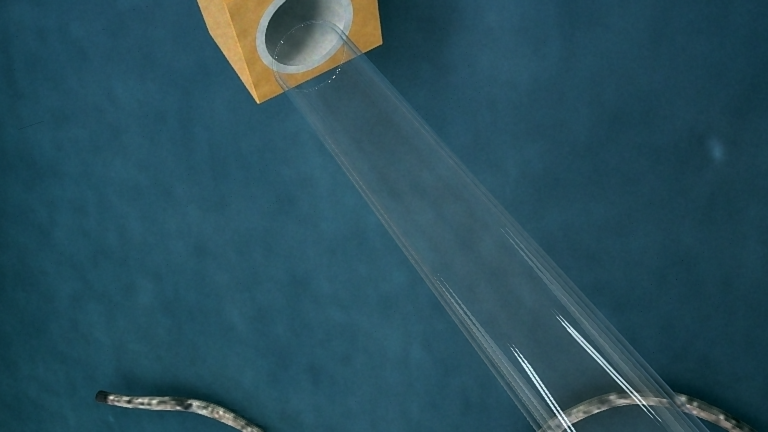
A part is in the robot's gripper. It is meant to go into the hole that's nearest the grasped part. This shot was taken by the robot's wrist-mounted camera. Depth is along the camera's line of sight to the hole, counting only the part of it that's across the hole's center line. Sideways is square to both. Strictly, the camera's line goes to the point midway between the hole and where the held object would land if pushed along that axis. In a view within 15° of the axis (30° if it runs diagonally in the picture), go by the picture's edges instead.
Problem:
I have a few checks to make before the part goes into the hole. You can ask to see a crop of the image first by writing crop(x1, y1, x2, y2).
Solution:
crop(160, 0, 540, 380)
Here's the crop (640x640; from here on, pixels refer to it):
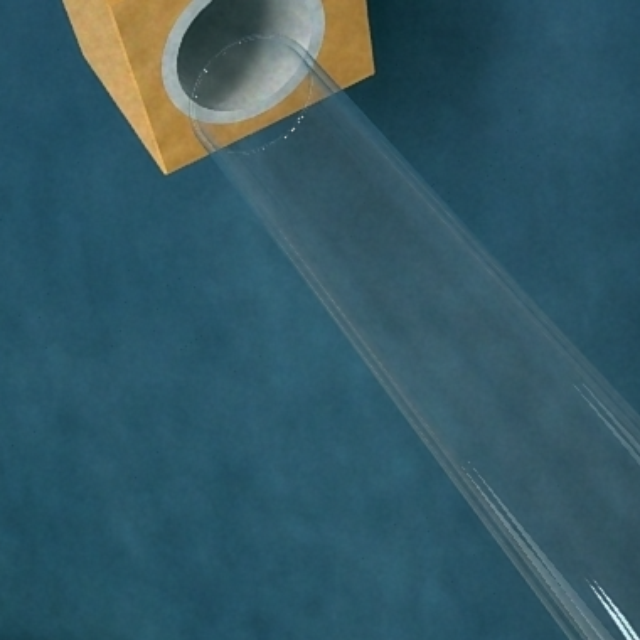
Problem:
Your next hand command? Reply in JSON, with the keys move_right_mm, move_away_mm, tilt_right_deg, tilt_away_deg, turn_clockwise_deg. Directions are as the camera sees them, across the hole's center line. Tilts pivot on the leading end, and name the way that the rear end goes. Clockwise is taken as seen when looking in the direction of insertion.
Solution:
{"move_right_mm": 3.3, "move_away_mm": -2.3, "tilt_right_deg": -1, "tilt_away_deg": 6, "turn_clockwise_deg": 0}
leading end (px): (252, 95)
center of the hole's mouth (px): (245, 48)
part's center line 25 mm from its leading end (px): (335, 195)
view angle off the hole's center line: 44°
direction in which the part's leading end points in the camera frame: [-0.48, -0.64, 0.60]
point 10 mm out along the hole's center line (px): (278, 90)
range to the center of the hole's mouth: 17.9 cm
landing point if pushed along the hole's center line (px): (234, 73)
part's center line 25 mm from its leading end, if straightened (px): (340, 208)
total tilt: 6°
